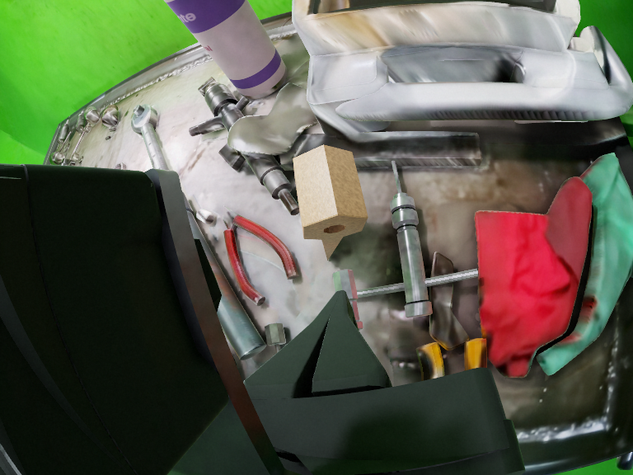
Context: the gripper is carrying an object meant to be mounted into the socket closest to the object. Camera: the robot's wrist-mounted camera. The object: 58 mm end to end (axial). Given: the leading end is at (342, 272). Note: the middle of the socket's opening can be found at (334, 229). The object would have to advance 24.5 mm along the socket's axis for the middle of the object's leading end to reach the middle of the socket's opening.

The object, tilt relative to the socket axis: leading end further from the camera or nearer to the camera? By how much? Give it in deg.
Further, 4.2 degrees
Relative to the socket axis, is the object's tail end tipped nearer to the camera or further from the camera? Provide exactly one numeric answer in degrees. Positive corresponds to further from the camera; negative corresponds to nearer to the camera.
-4.2
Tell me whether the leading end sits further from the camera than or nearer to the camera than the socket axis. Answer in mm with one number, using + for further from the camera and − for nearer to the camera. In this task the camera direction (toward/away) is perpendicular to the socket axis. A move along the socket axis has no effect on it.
3.8
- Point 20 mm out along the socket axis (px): (340, 262)
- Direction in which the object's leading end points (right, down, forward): [-0.14, -0.91, 0.38]
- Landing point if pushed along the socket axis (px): (334, 231)
